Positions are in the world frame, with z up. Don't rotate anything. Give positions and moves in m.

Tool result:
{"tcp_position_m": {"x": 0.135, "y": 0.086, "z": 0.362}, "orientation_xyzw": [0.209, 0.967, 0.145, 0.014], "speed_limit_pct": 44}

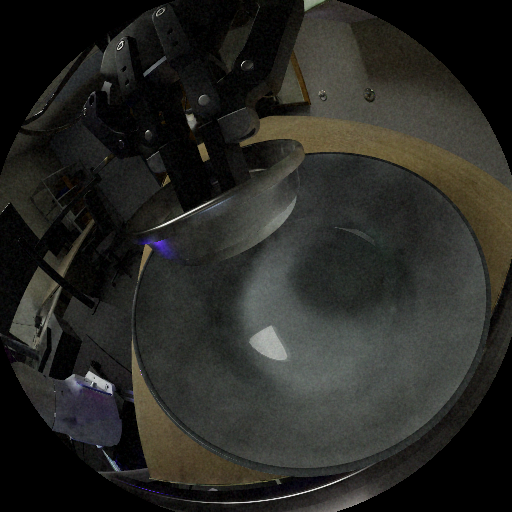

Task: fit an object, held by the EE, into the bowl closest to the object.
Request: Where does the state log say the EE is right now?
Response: {"x": 0.135, "y": 0.086, "z": 0.362}
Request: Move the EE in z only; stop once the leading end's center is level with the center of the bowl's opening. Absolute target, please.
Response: {"x": 0.135, "y": 0.086, "z": 0.356}
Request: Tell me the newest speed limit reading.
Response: 44%
